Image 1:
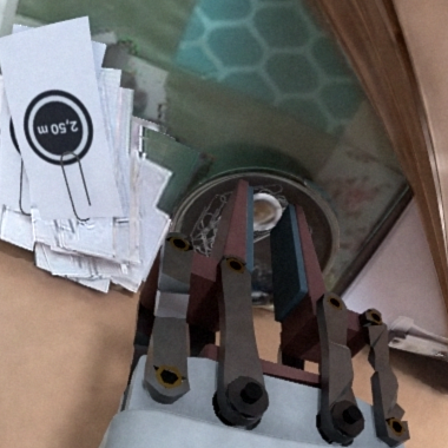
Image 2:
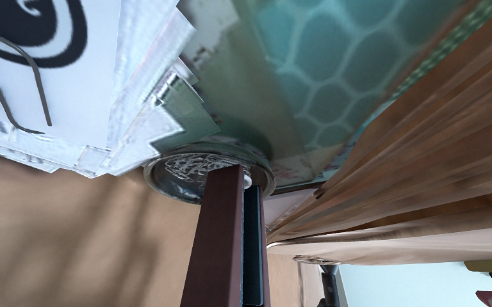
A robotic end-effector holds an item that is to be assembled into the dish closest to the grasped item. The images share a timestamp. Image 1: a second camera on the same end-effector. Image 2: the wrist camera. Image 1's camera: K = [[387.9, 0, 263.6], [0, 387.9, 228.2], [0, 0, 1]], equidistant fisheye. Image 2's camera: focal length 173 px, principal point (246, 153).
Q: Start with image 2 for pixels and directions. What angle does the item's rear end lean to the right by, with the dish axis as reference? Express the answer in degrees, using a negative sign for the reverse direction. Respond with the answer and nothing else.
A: 0
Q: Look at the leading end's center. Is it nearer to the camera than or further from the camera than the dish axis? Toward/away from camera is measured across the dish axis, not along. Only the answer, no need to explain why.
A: nearer
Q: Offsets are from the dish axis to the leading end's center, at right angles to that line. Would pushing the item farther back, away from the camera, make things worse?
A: No
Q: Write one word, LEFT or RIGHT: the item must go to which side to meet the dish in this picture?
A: LEFT
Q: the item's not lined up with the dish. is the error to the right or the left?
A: to the right
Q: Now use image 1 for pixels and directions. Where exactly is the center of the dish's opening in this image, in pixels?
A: (254, 248)
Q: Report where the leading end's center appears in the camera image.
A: (260, 211)
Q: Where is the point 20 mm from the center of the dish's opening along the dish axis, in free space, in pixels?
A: (254, 273)
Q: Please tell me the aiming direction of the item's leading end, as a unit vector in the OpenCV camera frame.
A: [-0.02, -0.56, 0.83]
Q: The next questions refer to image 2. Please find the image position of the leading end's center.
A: (235, 180)
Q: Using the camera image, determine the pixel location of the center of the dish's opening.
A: (213, 187)
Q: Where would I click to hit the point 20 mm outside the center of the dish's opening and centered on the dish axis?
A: (209, 215)
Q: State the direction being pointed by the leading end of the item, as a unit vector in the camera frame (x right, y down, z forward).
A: [0.01, -0.81, 0.58]
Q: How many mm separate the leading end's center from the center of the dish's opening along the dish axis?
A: 3.2 mm
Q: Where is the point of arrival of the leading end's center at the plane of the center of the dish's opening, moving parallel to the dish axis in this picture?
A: (236, 176)
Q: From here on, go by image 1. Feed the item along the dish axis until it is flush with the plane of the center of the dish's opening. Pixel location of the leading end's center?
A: (260, 207)
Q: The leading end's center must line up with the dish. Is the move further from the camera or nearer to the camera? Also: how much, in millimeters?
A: further, 25.0 mm
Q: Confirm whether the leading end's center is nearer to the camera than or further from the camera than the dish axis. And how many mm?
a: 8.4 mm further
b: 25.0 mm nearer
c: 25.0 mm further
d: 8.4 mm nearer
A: b
